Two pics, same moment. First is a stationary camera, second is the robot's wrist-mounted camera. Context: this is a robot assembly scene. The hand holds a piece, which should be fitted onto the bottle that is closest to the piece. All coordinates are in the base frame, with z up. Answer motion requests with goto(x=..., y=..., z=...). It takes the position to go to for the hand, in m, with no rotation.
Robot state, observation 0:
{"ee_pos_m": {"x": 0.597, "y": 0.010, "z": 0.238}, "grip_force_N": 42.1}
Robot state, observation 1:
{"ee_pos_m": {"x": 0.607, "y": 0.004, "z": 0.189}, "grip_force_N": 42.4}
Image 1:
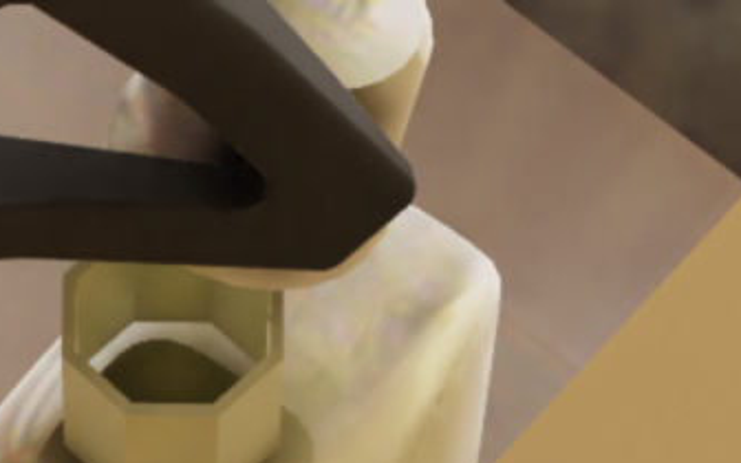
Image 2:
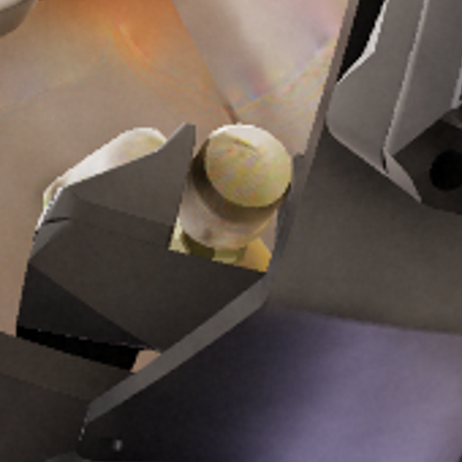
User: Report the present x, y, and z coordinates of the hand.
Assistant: {"x": 0.607, "y": 0.004, "z": 0.189}
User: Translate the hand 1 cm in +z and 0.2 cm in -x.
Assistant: goto(x=0.605, y=0.004, z=0.199)
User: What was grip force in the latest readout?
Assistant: 42.4 N
